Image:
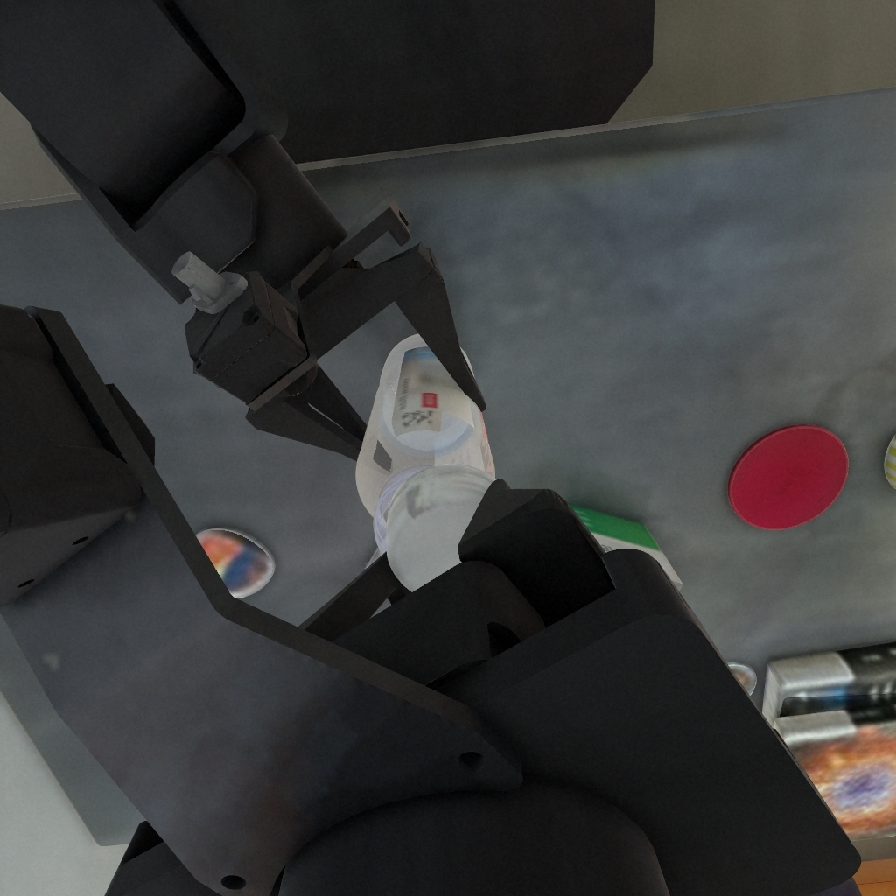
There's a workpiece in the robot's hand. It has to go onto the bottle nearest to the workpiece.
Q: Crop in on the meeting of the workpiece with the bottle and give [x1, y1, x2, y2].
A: [310, 370, 560, 620]
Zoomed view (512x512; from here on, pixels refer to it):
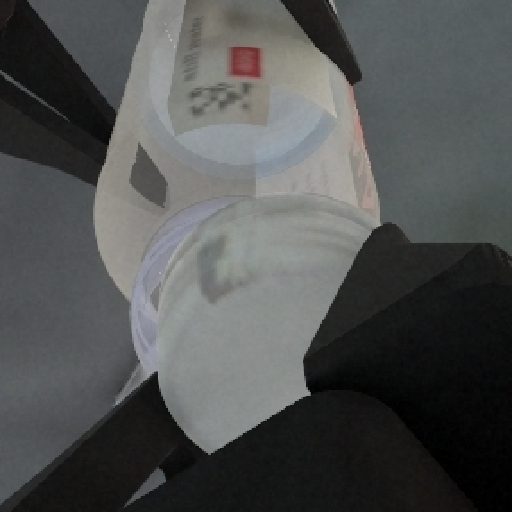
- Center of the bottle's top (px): (235, 334)
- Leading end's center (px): (288, 303)
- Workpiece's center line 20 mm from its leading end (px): (292, 376)
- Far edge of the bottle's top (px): (238, 418)
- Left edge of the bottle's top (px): (131, 337)
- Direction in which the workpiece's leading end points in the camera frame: [-0.02, -0.41, 0.91]
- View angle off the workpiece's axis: 32°
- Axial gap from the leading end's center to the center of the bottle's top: 4.0 mm
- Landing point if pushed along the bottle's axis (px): (287, 290)
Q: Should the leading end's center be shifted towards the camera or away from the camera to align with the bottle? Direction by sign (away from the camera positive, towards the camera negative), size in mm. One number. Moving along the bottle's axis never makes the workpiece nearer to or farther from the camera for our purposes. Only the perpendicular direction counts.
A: 8.4
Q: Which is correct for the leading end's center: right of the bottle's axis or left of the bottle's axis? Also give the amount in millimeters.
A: Right, 8.9 mm
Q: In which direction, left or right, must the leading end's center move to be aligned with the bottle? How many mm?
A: Left, 8.9 mm
